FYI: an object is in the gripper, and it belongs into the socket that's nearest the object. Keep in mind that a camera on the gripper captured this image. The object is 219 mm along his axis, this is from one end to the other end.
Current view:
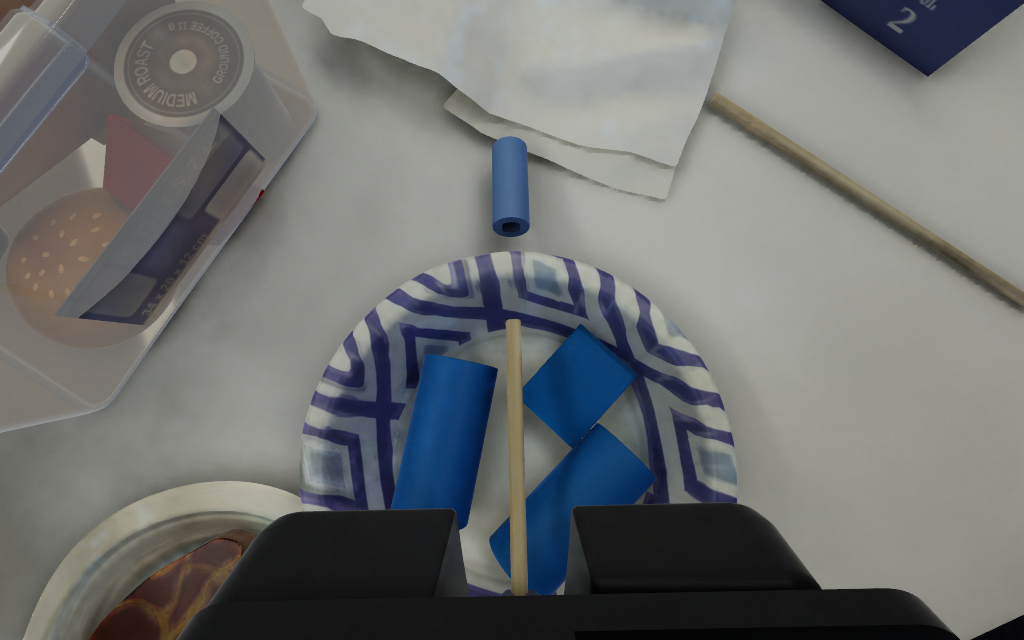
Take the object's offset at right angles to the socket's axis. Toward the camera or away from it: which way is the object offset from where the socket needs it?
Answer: Toward
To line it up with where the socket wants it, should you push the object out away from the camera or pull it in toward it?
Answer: Push out
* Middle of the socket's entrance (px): (511, 227)
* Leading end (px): (513, 321)
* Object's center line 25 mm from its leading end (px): (514, 390)
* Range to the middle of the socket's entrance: 18.3 cm
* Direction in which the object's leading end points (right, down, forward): [-0.02, -0.95, 0.32]
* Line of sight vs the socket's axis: 58°
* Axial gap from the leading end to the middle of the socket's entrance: 41 mm
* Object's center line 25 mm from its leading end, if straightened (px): (514, 390)
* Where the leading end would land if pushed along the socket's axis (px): (511, 222)
